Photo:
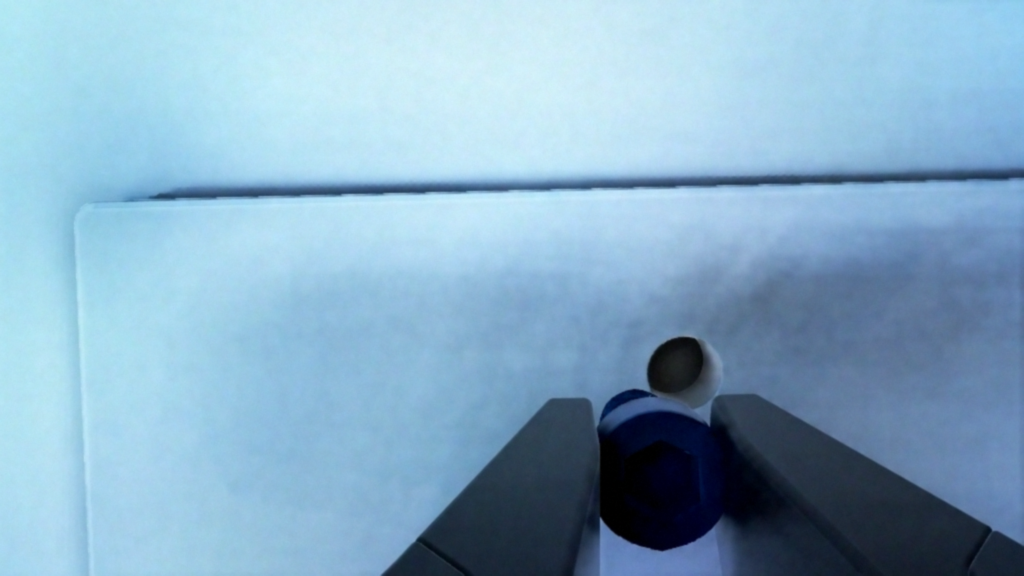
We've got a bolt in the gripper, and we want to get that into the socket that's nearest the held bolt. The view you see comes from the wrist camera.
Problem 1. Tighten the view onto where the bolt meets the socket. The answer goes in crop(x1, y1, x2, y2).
crop(500, 210, 820, 530)
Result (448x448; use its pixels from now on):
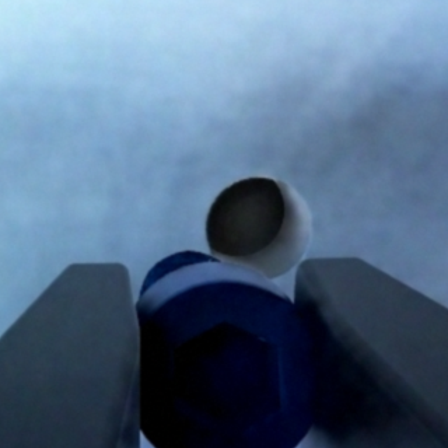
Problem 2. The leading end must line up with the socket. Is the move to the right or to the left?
right
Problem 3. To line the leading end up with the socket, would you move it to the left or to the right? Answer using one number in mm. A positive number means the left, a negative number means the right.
-8
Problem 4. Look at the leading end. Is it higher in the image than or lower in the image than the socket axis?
lower
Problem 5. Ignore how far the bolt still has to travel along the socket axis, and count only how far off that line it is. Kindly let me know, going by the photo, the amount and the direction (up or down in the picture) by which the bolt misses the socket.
Down, 4 mm
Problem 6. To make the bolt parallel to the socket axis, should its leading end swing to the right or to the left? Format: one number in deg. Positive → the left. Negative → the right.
1
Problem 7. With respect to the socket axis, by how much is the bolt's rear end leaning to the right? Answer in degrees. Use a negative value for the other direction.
-1
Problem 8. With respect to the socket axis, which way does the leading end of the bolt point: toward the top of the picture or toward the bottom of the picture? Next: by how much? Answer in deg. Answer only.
0°
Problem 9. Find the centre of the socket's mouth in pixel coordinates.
(258, 228)
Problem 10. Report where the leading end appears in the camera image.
(188, 299)
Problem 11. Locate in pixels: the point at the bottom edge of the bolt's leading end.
(188, 349)
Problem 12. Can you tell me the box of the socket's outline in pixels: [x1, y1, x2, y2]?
[207, 177, 309, 279]
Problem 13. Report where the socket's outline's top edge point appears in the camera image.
(259, 177)
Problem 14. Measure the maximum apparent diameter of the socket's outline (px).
103
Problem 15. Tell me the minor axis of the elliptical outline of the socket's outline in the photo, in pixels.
100
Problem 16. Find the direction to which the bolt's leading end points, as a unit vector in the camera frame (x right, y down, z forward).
[0.02, -0.06, 1.00]
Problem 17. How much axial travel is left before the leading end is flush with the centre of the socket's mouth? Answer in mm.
Hard to tell when looking along the axis: roughly 1 to 16 mm. A look from the side would settle it.
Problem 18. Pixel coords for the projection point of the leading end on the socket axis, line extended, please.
(285, 251)
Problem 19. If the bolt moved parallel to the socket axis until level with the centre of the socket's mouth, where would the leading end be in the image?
(172, 271)
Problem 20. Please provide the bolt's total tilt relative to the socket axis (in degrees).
1
